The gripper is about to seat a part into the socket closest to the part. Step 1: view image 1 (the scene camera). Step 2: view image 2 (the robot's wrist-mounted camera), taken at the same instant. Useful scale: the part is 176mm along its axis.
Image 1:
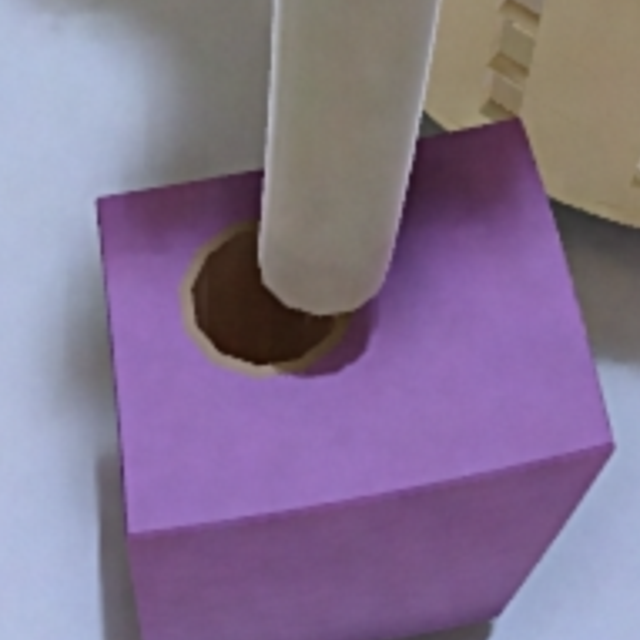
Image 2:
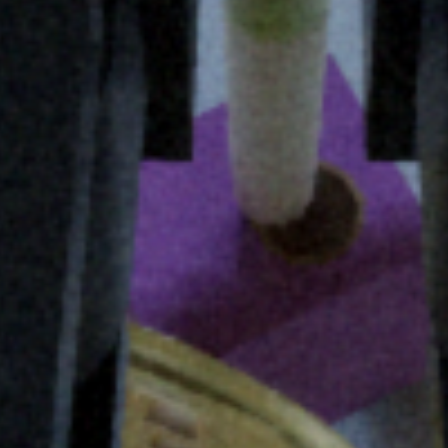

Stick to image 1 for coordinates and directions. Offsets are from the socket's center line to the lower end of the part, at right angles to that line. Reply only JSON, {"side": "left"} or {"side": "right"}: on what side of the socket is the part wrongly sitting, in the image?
{"side": "right"}
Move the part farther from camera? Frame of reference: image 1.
Yes
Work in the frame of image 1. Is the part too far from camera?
No
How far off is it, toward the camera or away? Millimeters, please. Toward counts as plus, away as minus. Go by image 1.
+1.1 mm
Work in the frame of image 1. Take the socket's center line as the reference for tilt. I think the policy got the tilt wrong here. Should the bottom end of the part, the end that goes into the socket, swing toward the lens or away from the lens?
away
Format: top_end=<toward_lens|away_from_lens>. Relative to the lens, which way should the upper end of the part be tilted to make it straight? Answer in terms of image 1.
top_end=toward_lens
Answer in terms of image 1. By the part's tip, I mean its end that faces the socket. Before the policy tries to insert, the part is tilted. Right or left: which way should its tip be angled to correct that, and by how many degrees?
Right, 2.5 degrees
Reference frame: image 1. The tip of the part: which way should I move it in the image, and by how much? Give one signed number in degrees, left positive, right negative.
-2.5°
